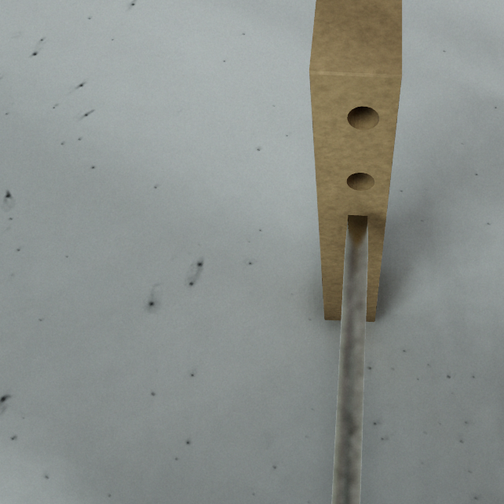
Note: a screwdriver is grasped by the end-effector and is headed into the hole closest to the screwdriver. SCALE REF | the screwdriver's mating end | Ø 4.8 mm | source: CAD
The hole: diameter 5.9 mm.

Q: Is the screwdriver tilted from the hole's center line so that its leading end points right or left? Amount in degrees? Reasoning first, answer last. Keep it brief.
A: Leading end at (357, 216)
50 mm back along its center line: (348, 450)
If it were straight, that would be at (348, 451)
The difference has a component of 0.3 px left
At about 5.76 px/mm, that's 0.3 / 5.76 = 0.1 mm
Its back end leans asin(0.1 / 50) = 0° that way
Final answer: 0 deg

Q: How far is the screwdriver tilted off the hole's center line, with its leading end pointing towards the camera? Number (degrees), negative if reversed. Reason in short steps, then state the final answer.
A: Leading end at (357, 216)
50 mm back along its center line: (348, 450)
If it were straight, that would be at (348, 451)
The difference has a component of 0.6 px towards the camera
At about 1.41 px/mm, that's 0.6 / 1.41 = 0.4 mm
Its back end leans asin(0.4 / 50) = 0° that way
Final answer: 0

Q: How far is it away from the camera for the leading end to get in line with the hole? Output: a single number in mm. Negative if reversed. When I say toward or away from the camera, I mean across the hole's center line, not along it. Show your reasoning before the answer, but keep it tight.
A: Leading end at (357, 216), hole at (360, 181)
Gap along the axis ≈ 5.4 mm
Pushed straight in, it lands at (358, 195)
Its miss has a component of 13.8 px away from the camera
Scale that way ≈ 2.98 px/mm
Offset = 13.8 / 2.98 = 4.6 mm
Final answer: -4.6

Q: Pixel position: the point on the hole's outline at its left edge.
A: (346, 181)

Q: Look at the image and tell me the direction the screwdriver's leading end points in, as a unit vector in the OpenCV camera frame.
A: [0.03, -0.89, 0.46]

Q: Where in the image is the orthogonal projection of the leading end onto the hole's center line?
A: (359, 202)
